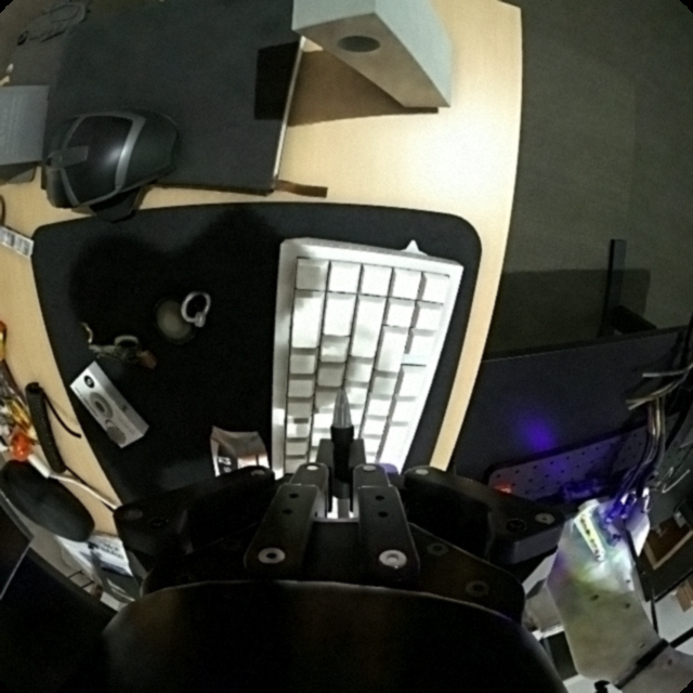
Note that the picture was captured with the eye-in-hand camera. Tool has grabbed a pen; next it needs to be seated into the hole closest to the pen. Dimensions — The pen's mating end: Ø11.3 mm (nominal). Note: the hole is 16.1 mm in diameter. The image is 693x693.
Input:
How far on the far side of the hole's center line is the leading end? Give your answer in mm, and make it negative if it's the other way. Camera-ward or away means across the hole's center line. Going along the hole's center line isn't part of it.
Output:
-0.2

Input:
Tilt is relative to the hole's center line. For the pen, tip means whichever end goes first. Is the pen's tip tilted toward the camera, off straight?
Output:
No.

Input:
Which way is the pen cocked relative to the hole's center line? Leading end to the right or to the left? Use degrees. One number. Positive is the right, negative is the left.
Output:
-2.3

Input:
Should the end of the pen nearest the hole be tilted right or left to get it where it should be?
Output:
right
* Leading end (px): (341, 390)
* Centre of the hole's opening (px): (358, 44)
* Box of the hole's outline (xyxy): [336, 35, 380, 52]
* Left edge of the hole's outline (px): (336, 43)
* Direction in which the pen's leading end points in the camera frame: [-0.01, -1.00, -0.05]
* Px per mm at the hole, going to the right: 2.7
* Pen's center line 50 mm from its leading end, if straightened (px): (340, 463)
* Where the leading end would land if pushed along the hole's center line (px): (351, 44)
